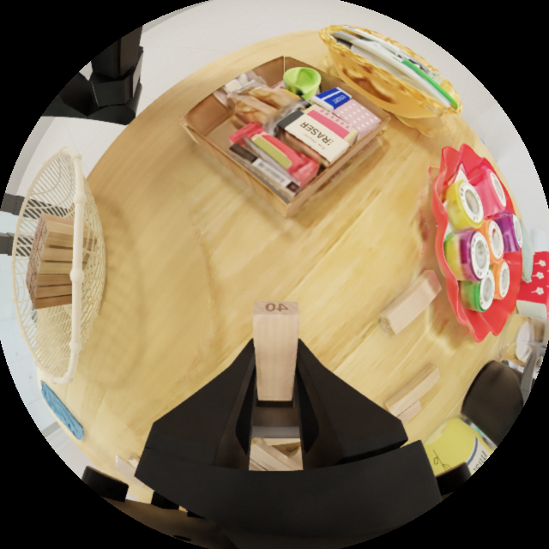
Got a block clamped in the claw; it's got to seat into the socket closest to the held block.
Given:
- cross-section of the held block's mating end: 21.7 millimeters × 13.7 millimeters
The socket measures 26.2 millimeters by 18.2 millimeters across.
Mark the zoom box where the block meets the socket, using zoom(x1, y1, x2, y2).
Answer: zoom(220, 280, 390, 450)
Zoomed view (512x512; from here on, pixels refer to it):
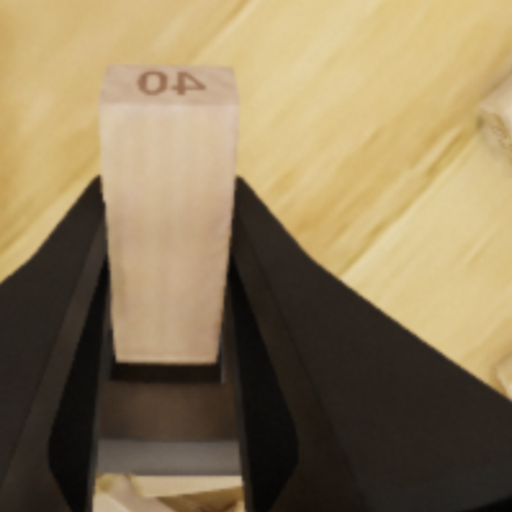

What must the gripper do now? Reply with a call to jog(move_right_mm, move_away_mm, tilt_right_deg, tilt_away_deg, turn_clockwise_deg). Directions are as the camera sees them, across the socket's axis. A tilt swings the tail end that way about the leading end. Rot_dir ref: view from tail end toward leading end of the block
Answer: jog(-0.1, -0.1, 0, -7, 0)
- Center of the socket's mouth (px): (166, 349)
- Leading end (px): (166, 341)
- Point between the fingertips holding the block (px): (168, 199)
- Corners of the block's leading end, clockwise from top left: (120, 317), (213, 318), (216, 364), (115, 363)
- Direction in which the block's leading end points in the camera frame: [-0.01, 0.95, 0.31]
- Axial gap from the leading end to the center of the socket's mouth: 3.8 mm
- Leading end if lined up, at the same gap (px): (166, 341)
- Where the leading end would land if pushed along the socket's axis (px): (166, 349)
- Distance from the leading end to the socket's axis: 0.2 mm
